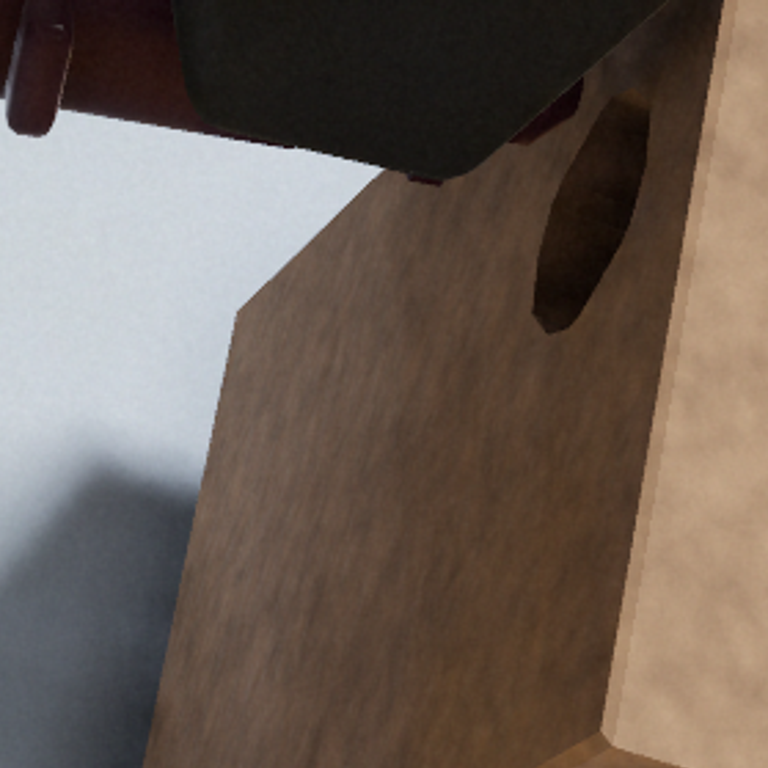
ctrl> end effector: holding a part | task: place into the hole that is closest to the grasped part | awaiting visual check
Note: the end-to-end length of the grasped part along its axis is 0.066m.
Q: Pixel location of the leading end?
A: [576, 93]
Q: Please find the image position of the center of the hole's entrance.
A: [590, 211]
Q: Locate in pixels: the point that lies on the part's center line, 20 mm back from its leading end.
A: [181, 21]
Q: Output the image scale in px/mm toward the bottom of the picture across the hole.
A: 20.2
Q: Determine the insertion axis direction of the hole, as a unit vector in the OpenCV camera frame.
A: [0.90, 0.27, 0.35]
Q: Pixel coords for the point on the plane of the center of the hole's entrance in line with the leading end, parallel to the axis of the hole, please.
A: [621, 110]
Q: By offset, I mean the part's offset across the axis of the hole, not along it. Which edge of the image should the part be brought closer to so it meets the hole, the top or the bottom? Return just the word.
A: bottom
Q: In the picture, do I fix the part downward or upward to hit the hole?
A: Fix it downward in the picture.
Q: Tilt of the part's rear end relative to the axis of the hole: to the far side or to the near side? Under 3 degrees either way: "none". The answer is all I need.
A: Far side
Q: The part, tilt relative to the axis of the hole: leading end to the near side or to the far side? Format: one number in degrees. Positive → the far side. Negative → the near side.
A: -4
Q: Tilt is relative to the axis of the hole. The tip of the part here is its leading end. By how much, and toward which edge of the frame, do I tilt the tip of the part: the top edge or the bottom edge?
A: 9° toward the bottom edge
